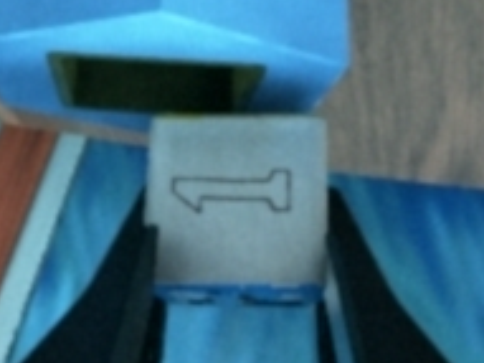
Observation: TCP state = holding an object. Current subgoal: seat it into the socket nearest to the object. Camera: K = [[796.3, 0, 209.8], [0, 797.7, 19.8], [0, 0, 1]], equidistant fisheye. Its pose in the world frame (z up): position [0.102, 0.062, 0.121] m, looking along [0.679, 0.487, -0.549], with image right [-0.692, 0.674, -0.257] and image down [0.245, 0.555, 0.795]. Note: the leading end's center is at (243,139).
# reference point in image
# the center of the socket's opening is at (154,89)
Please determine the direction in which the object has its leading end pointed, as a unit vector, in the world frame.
[0.05, -0.26, -0.96]

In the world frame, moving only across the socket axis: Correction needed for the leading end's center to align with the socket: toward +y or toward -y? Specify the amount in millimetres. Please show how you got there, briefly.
Move to the right ≈ -16.8 mm, along [-0.68, 0.70, -0.23]
Move further from the camera ≈ -11.4 mm, along [0.74, 0.64, -0.21]
y: -16.8 × 0.7 + -11.4 × 0.64 = -19.1 mm
Answer: -y, 19.1 mm

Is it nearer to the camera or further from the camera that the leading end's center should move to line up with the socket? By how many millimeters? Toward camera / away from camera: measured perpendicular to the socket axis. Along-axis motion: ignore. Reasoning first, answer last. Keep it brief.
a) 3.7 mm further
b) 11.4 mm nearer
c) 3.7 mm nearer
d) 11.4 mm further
Leading end at (243,139), socket at (154,89)
Gap along the axis ≈ 5.8 mm
Pushed straight in, it lands at (244,109)
Its miss has a component of 16.9 px further from the camera
Scale that way ≈ 1.48 px/mm
Offset = 16.9 / 1.48 = 11.4 mm
Answer: b

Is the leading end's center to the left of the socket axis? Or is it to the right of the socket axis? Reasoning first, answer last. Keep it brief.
Leading end at (243,139), socket at (154,89)
Gap along the axis ≈ 5.8 mm
Pushed straight in, it lands at (244,109)
Its miss has a component of 90.9 px to the right
Scale that way ≈ 5.42 px/mm
Offset = 90.9 / 5.42 = 16.8 mm
Answer: Right

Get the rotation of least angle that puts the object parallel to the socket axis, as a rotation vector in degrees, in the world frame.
[-3, 3, -1]

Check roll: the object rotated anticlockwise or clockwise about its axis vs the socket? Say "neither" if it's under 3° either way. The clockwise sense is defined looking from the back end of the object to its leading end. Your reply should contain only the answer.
Anticlockwise

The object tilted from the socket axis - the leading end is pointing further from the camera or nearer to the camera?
Further

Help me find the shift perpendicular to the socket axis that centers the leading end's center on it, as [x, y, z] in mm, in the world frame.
[3.0, -19.0, 6.3]

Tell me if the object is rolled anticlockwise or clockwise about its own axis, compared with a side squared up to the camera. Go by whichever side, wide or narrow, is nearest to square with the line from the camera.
Anticlockwise

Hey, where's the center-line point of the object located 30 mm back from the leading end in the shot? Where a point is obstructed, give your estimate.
(240,297)

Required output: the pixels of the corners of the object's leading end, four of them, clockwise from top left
(149,113), (325,111), (323,160), (177,160)

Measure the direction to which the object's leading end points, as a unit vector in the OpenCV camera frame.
[0.04, -0.90, 0.43]

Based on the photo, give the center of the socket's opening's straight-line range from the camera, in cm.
14.2 cm
